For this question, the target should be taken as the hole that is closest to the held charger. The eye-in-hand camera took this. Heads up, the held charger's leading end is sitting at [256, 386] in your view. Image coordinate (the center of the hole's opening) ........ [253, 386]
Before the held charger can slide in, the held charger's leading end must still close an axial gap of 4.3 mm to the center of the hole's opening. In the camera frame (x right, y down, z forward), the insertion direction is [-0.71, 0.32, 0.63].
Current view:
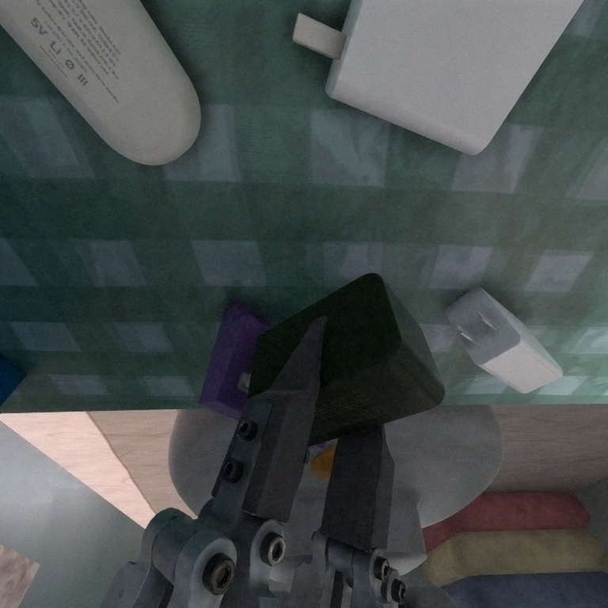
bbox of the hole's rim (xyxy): [238, 372, 267, 400]
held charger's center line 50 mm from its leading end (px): [341, 346]
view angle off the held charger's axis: 49°
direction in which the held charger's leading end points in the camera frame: [-0.78, 0.45, 0.43]
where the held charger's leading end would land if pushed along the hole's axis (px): [250, 387]
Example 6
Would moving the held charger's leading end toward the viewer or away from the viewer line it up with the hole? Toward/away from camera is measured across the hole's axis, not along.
away
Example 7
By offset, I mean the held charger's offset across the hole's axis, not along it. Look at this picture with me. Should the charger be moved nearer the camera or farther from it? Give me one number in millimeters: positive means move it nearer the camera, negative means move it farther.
-1.7 mm
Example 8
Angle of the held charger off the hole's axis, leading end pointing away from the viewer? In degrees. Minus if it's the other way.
-12
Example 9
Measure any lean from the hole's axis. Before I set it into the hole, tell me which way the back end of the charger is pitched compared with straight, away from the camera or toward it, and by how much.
Away from the camera by 12°
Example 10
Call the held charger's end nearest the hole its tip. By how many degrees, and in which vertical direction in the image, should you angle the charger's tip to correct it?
9° up
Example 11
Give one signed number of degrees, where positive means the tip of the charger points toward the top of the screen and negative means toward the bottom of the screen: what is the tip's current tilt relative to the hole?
-9
